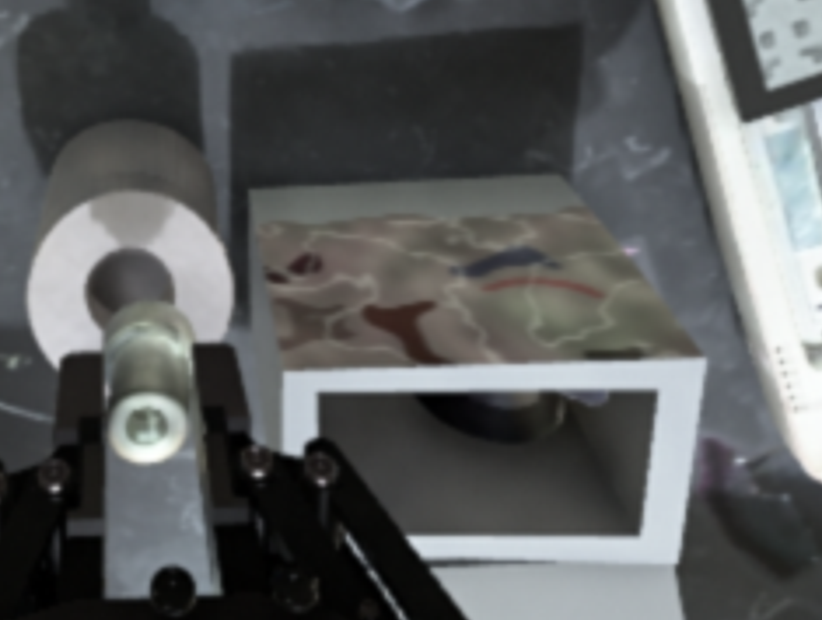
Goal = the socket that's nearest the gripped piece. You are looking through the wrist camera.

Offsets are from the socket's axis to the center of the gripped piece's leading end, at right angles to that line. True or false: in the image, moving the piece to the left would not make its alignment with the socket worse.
True
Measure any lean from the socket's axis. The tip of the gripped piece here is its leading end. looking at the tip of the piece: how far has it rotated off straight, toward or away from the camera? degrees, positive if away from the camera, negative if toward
-13°
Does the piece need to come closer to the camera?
Yes.
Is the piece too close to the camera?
No.
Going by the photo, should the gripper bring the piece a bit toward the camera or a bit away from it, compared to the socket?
A bit toward the camera, 3.0 mm.
